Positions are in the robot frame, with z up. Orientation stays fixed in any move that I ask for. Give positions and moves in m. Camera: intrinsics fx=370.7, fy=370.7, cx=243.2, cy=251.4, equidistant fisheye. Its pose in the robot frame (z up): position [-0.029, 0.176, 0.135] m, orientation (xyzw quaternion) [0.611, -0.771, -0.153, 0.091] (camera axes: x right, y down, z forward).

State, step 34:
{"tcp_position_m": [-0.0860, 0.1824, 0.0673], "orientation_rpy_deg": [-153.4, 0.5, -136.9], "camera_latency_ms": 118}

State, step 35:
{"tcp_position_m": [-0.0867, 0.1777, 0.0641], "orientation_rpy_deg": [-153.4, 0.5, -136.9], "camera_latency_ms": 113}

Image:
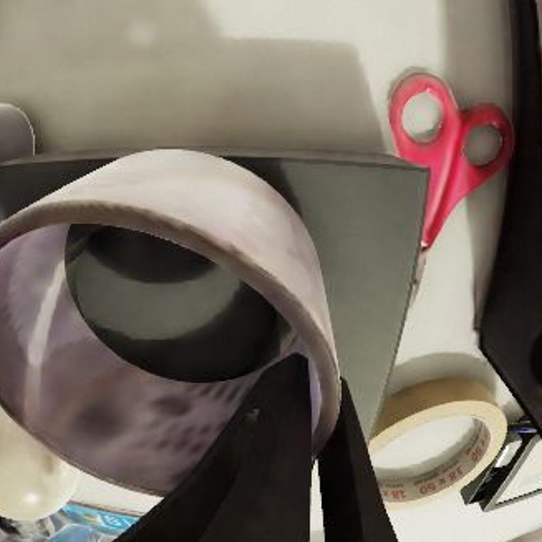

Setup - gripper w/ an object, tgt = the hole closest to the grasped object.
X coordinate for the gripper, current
-0.0867
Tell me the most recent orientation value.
[-153.4, 0.5, -136.9]
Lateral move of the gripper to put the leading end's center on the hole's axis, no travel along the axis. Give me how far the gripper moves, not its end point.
[-0.0186, 0.0155, 0.0000]
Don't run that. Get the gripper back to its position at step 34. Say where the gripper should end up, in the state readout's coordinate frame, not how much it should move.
[-0.0860, 0.1824, 0.0673]
